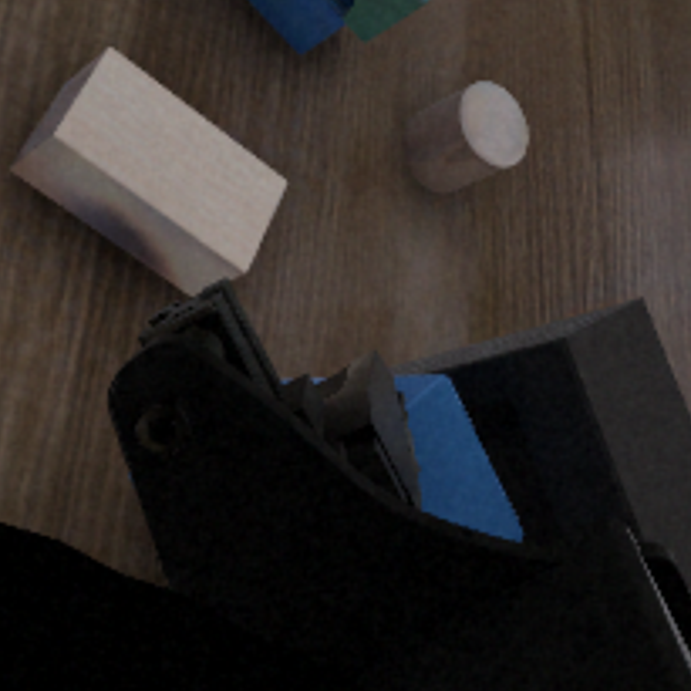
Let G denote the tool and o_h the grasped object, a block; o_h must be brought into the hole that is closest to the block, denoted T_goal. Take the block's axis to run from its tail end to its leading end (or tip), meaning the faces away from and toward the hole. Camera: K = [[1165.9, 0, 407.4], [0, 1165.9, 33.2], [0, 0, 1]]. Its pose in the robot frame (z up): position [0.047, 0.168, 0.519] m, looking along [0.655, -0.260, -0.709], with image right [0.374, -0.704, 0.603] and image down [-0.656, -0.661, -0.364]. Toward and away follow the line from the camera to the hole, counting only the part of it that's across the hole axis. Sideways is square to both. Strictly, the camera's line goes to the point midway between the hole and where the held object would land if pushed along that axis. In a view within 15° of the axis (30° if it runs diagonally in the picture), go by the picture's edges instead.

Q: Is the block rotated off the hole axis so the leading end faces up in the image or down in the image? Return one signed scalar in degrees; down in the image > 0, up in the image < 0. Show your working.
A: Leading end at (373, 448)
10 mm back along its center line: (332, 483)
If it were straight, that would be at (329, 471)
The difference has a component of 12.1 px down in the image
At about 6.15 px/mm, that's 12.1 / 6.15 = 2.0 mm
Its tail end leans asin(2.0 / 10) = 12° that way, so its leading end points up in the image
Answer: -12
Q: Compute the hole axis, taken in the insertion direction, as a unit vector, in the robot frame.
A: [0.81, -0.59, 0.00]
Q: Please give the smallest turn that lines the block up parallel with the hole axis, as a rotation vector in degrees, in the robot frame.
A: [2, 3, -12]
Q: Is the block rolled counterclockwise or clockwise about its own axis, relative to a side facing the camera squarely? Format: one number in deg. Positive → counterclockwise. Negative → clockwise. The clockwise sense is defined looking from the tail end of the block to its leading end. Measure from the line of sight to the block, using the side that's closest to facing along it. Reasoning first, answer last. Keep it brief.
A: Across its leading end, its midline runs from (336, 374) to (409, 522)
Square to the camera, that would run from (321, 381) to (426, 518)
So it's rolled about 23° clockwise
Answer: -23
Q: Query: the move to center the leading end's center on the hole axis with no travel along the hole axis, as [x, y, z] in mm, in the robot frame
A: [-9.0, -12.4, -7.0]
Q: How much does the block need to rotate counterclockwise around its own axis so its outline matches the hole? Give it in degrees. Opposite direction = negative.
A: 7
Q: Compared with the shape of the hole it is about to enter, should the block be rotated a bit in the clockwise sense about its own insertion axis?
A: No
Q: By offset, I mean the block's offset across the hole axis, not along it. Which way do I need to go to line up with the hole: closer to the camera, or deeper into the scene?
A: Deeper into the scene.
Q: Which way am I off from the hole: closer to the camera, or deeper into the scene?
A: Closer to the camera.
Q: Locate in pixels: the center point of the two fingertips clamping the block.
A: (368, 507)
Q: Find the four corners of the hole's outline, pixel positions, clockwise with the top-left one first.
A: (303, 443), (511, 398), (584, 593), (357, 602)
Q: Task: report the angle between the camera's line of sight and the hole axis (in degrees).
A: 54 deg
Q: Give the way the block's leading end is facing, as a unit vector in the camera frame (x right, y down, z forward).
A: [0.67, -0.36, 0.65]
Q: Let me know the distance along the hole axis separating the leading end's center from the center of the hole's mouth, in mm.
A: 11.9 mm
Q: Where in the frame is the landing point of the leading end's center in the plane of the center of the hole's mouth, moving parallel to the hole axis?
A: (421, 423)
